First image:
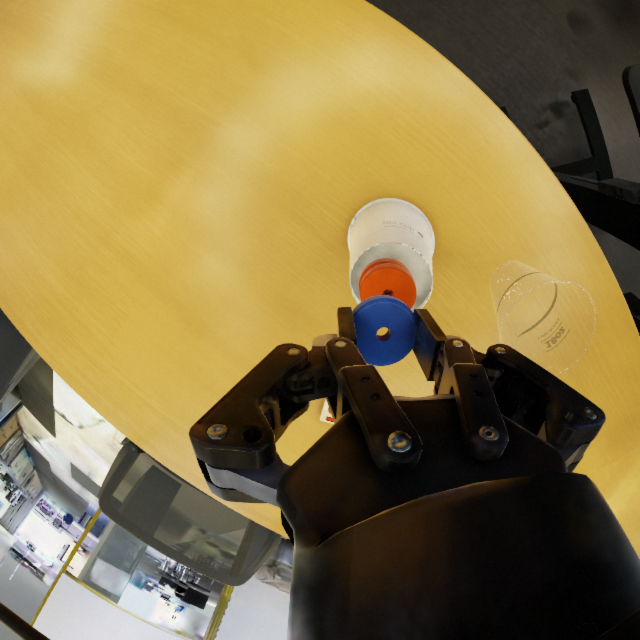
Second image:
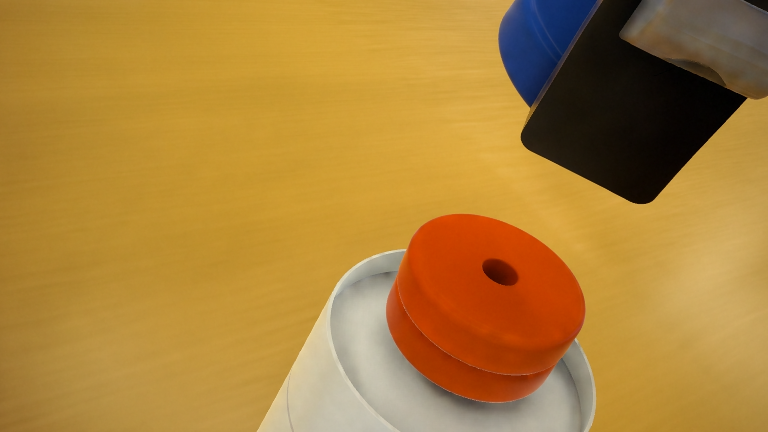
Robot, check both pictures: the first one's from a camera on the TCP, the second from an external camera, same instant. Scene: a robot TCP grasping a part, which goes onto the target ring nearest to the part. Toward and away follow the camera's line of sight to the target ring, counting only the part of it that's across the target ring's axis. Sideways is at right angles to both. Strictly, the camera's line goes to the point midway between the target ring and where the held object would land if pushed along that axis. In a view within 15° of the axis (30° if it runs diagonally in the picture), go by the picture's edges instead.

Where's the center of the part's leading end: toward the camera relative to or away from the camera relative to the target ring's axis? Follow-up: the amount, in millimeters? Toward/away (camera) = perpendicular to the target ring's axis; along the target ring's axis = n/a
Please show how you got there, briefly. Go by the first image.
The first image: leading end at [380, 327], target ring at [388, 295]
The second image: leading end at [589, 86], target ring at [500, 271]
Let g be the gap along the axis, d the offset away from the first image's camera, and s the offset to the right in the first image
s ≈ -3.3 mm
In the first image it looks 17.9 mm out along the axis: 0.42 g + 0.91 d + 0.02 s = 17.9
In the second image it looks 34.5 mm out along the axis: 0.81 g - 0.12 d - 0.57 s = 34.5
Solving: g = 40.4 mm, d = 1.1 mm
So: away, 1.1 mm

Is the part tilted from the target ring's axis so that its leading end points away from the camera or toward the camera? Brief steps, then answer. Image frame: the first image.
Leading end at [380, 327]
10 mm back along its center line: [383, 334]
If it were straight, that would be at [379, 337]
The difference has a component of 3.2 px toward the camera
At about 1.65 px/mm, that's 3.2 / 1.65 = 1.9 mm
Its back end leans asin(1.9 / 10) = 11° that way, so its leading end points away from the camera
So: away

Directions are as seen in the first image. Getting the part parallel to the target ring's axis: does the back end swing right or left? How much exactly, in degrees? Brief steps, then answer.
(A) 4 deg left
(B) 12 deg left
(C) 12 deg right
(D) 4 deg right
Leading end at [380, 327]
10 mm back along its center line: [383, 334]
If it were straight, that would be at [379, 337]
The difference has a component of 3.8 px right
At about 1.94 px/mm, that's 3.8 / 1.94 = 2.0 mm
Its back end leans asin(2.0 / 10) = 12° that way, so its leading end points left
So: B

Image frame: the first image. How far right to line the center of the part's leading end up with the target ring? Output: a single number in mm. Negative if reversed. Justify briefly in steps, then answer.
Leading end at [380, 327], target ring at [388, 295]
Gap along the axis ≈ 40.3 mm
Pushed straight on, it lands at [382, 296]
Its miss has a component of 5.0 px left
Scale that way ≈ 1.53 px/mm
Offset = 5.0 / 1.53 = 3.3 mm
So: +3.3
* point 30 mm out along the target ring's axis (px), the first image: [387, 317]
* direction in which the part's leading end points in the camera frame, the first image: [0.01, -0.31, 0.95]
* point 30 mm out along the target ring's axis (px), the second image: [568, 147]
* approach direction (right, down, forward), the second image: [-0.30, 0.76, 0.58]
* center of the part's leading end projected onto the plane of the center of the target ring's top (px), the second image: [497, 259]
